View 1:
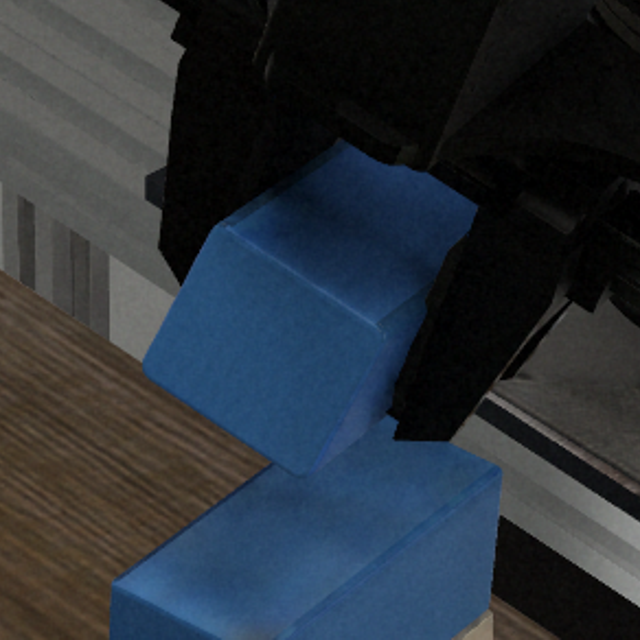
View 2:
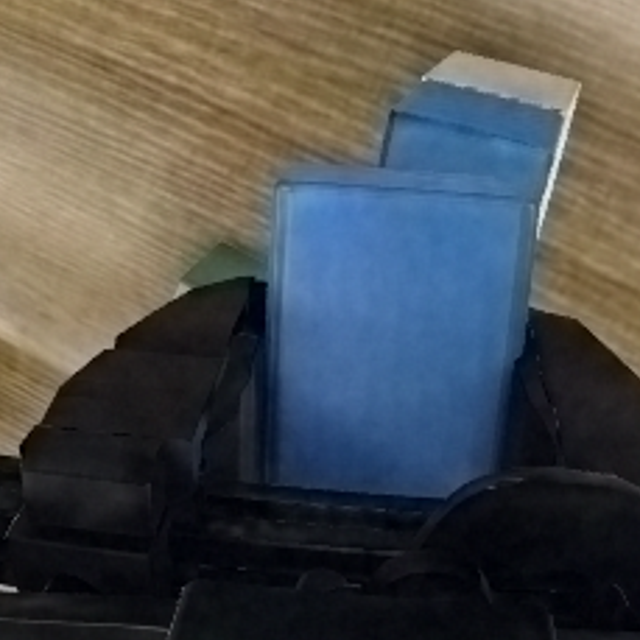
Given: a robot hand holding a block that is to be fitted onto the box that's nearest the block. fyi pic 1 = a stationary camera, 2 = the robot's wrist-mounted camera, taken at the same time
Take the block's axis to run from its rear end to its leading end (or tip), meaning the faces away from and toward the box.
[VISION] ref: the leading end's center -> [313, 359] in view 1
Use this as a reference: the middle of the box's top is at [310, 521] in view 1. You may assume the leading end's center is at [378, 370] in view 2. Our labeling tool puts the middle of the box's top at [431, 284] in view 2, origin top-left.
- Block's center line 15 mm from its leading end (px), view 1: [351, 281]
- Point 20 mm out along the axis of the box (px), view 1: [313, 417]
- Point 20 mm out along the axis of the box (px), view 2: [400, 335]
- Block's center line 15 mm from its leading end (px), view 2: [378, 405]
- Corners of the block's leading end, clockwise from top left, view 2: [289, 160], [498, 176], [453, 552], [271, 538]
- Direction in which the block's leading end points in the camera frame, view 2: [0.04, -0.28, 0.96]
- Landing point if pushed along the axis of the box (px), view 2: [430, 286]
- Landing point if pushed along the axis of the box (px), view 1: [308, 522]

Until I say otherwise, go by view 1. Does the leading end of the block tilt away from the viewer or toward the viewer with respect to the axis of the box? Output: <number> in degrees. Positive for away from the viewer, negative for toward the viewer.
-4

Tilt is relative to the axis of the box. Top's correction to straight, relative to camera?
4° toward the camera.

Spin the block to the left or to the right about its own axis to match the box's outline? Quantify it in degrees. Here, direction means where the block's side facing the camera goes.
9° left

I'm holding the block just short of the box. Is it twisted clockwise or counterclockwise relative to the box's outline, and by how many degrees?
Counterclockwise, 9 degrees.

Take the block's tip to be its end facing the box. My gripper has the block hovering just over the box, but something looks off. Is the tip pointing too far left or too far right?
Too far left.
